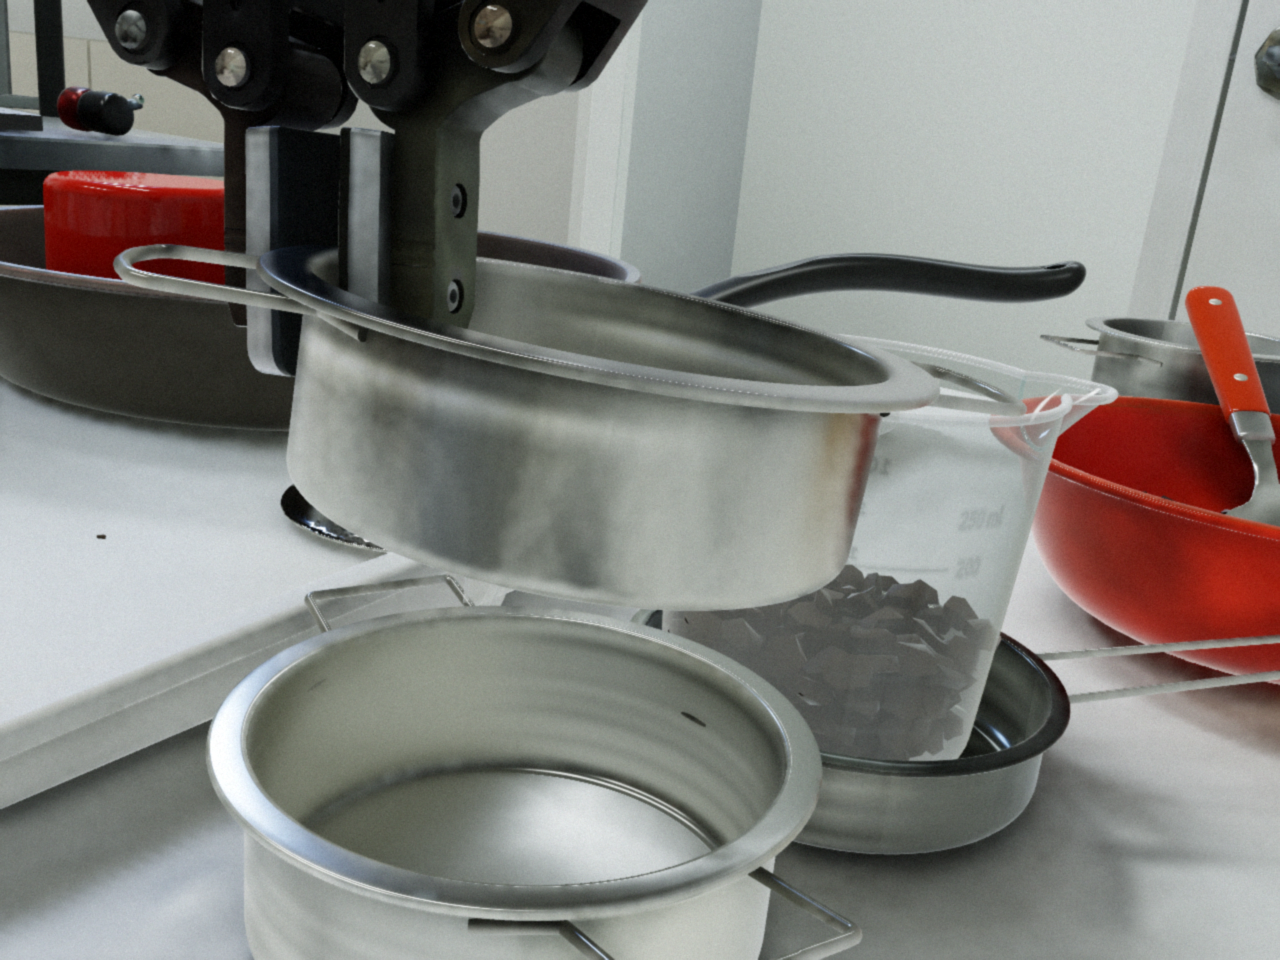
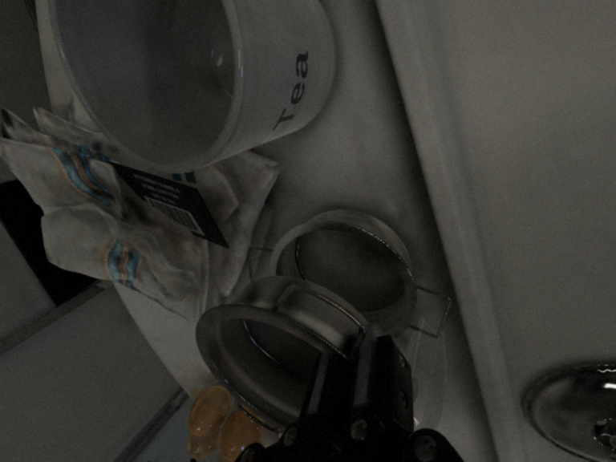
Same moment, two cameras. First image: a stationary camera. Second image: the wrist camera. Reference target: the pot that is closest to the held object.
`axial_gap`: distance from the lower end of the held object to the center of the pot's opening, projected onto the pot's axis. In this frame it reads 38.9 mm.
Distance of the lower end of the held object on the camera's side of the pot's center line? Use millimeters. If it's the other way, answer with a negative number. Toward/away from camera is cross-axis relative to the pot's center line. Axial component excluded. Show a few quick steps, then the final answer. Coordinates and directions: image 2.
Image 2: leading end at (306, 335), pot at (336, 290)
Image 1: leading end at (571, 504), pot at (523, 721)
Let g be the gap along the axis, d the offset away from image 2's camera, and s the offset to the right in image 2
s ≈ -3.9 mm
In image 2 it looks 28.8 mm out along the axis: 0.66 g + 0.75 d + 0.01 s = 28.8
In image 1 it looks 4.8 mm across the axis (right is positive): 0.98 d - 0.22 s = 4.8
Solving: g = 39.1 mm, d = 4.0 mm
Final answer: -4.0
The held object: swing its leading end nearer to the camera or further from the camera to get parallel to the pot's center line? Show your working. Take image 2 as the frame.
Leading end at (306, 335)
30 mm back along its center line: (280, 384)
If it were straight, that would be at (281, 382)
The difference has a component of 3.4 px further from the camera
At about 1.18 px/mm, that's 3.4 / 1.18 = 2.9 mm
Its rear end leans asin(2.9 / 30) = 6° that way, so its leading end points nearer to the camera
Final answer: further
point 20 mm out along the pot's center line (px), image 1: (532, 608)
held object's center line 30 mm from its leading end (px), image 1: (606, 312)
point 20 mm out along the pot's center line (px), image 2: (326, 311)
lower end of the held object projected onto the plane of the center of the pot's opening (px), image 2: (328, 292)
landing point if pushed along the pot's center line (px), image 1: (552, 731)
